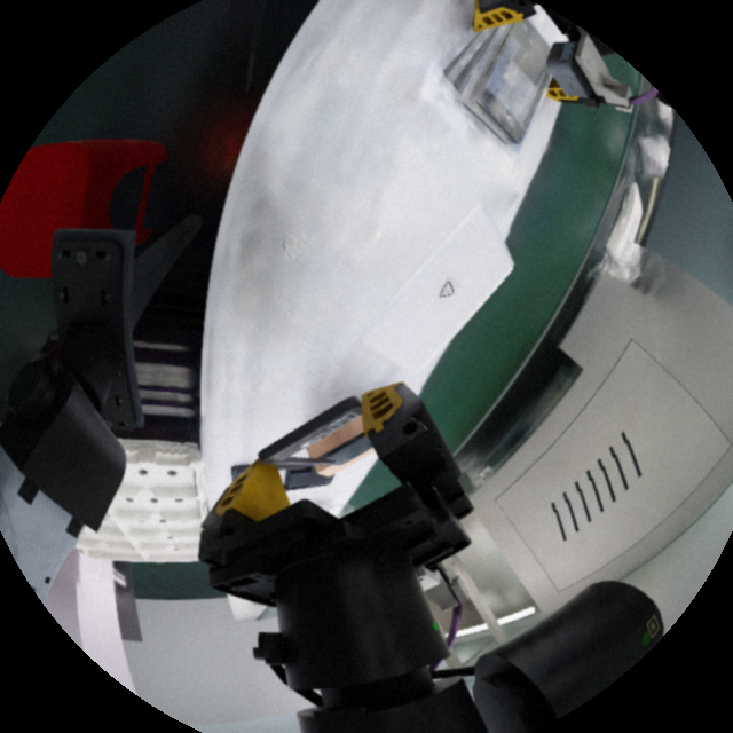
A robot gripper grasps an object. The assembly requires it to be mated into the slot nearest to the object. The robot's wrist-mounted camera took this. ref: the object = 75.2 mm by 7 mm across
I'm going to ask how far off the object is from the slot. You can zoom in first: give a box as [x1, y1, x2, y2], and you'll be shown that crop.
[270, 320, 460, 510]
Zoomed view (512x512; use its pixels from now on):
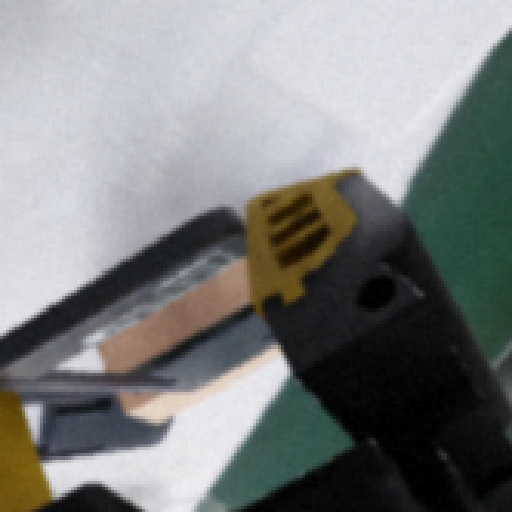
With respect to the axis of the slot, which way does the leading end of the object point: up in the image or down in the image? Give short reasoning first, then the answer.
Leading end at (264, 343)
50 mm back along its center line: (230, 336)
If it were straight, that would be at (237, 317)
The difference has a component of 18.3 px down in the image
At about 2.73 px/mm, that's 18.3 / 2.73 = 6.7 mm
Its rear end leans asin(6.7 / 50) = 8° that way, so its leading end points up in the image
So: up
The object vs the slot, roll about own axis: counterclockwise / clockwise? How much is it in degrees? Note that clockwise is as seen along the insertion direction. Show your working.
Across its leading end, its midline runs from (260, 335) to (268, 350)
Matched to the slot, that would run from (260, 336) to (268, 350)
So it's rolled about 1° clockwise
So: clockwise, 1°
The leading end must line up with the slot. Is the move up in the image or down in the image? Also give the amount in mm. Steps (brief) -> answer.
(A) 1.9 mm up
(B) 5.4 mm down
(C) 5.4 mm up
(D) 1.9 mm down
Leading end at (264, 343), slot at (219, 335)
Gap along the axis ≈ 5.9 mm
Pushed straight in, it lands at (267, 345)
Its miss has a component of 12.1 px down in the image
Scale that way ≈ 2.26 px/mm
Offset = 12.1 / 2.26 = 5.4 mm
So: C
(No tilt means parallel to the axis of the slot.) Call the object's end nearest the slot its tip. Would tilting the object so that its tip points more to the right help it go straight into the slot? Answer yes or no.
no
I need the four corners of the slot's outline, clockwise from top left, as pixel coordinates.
(137, 367), (291, 280), (303, 299), (147, 387)
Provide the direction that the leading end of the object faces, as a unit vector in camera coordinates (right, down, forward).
[0.25, 0.33, 0.91]
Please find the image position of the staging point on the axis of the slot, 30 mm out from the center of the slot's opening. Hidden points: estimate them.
(200, 320)
